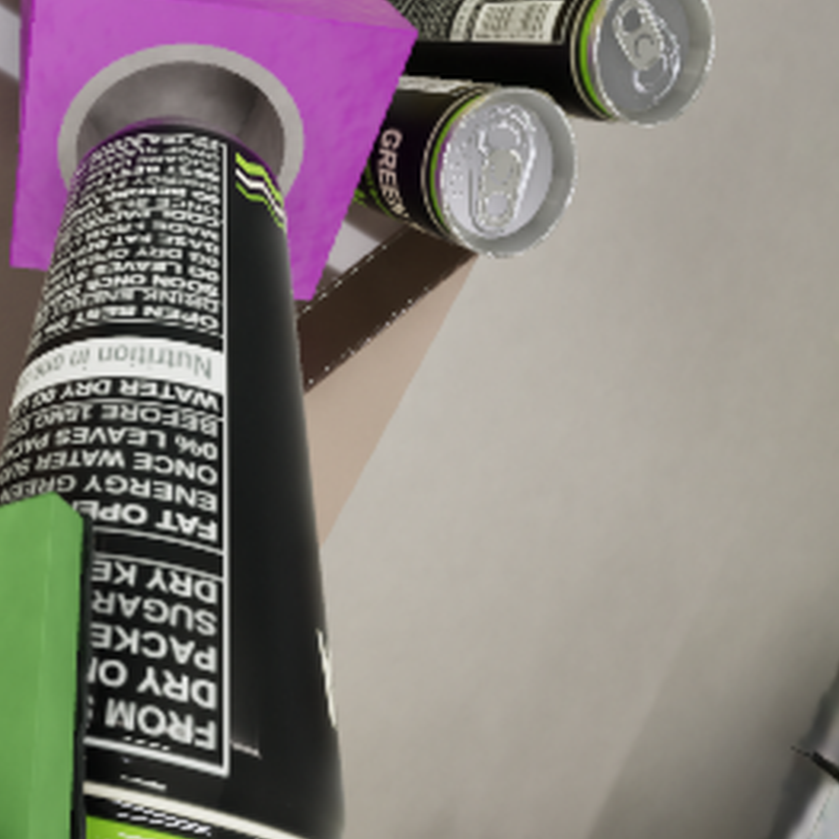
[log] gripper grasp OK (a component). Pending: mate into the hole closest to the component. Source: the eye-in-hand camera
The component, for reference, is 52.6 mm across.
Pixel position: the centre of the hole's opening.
[179, 155]
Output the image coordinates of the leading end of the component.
[176, 178]
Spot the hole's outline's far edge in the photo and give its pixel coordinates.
[190, 234]
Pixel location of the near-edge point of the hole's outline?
[166, 62]
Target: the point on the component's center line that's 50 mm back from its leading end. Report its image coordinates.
[161, 357]
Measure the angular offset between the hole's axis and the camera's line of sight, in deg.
35°
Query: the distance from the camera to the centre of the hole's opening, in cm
17.2 cm
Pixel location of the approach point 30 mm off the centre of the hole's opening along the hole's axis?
[191, 230]
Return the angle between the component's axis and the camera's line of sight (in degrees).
45°
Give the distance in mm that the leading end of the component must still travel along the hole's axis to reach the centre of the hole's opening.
5.8 mm
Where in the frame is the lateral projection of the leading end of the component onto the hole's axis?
[181, 167]
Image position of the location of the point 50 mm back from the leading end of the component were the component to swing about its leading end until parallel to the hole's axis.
[197, 334]
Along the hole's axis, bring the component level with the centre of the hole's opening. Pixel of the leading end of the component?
[174, 165]
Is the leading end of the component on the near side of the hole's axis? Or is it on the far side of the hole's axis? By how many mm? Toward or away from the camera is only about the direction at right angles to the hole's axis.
far side, 3.1 mm
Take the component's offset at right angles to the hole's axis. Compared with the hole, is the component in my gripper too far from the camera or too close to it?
It's too far from the camera.
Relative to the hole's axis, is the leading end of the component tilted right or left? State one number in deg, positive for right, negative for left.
9
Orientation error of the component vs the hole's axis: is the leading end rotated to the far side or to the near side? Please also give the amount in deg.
near side, 7°
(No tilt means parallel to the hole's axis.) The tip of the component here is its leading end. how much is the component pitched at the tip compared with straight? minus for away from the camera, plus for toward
+7°
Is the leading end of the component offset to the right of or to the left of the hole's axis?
left
